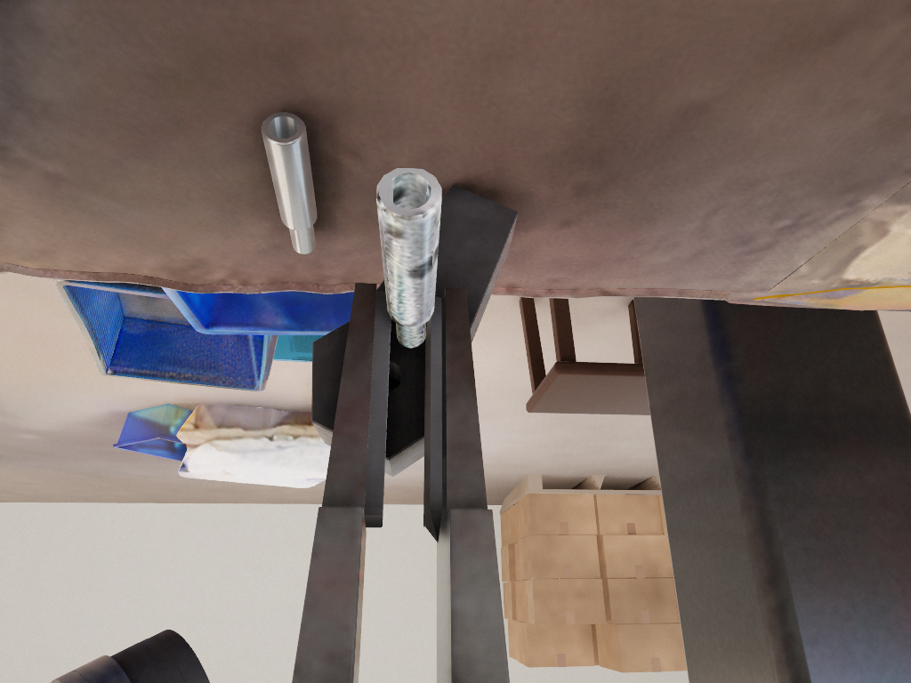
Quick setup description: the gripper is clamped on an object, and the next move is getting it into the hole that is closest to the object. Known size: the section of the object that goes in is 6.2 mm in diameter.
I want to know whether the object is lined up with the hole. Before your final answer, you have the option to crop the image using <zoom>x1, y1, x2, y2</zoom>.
<zoom>330, 210, 510, 390</zoom>
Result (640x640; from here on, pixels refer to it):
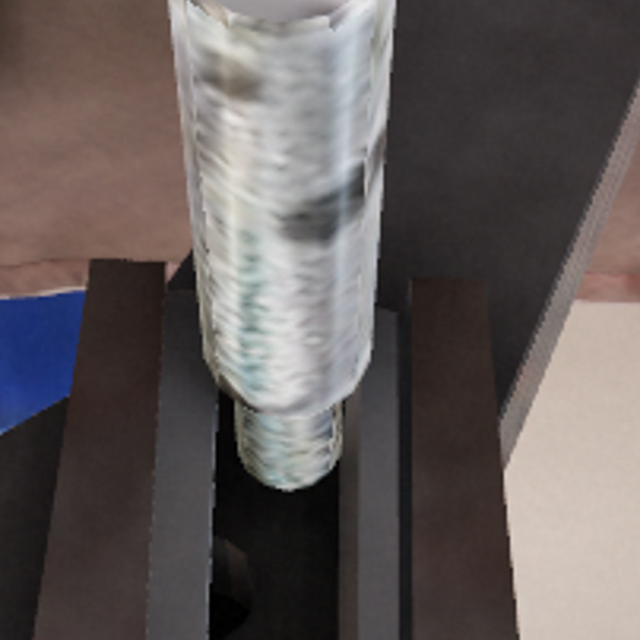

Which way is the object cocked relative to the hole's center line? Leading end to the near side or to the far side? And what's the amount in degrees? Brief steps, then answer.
If it were straight, the object would be seen about 24° from end-on
It's seen about 23° from end-on
Its back end leans 24 - 23 = 1° to the near side, so its leading end points to the far side
=> far side, 1°

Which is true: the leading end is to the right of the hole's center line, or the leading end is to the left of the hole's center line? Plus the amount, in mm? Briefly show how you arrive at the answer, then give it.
Leading end at [289, 445], hole at [197, 588]
Gap along the axis ≈ 4.4 mm
Pushed straight in, it lands at [290, 474]
Its miss has a component of 103.6 px right
Scale that way ≈ 16.57 px/mm
Offset = 103.6 / 16.57 = 6.3 mm
=> right, 6.3 mm

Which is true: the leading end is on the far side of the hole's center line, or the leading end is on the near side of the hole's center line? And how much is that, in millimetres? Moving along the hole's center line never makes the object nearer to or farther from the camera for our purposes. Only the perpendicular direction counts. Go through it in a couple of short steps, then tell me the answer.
Leading end at [289, 445], hole at [197, 588]
Gap along the axis ≈ 4.4 mm
Pushed straight in, it lands at [290, 474]
Its miss has a component of 104.4 px to the far side
Scale that way ≈ 15.25 px/mm
Offset = 104.4 / 15.25 = 6.8 mm
=> far side, 6.8 mm

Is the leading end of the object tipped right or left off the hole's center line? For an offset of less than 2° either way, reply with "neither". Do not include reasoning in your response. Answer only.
neither

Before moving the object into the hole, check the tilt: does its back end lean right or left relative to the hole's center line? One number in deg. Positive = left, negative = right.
-1
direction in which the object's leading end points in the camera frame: [-0.06, 0.38, 0.92]
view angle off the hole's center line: 20°
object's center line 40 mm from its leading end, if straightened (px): [274, 60]
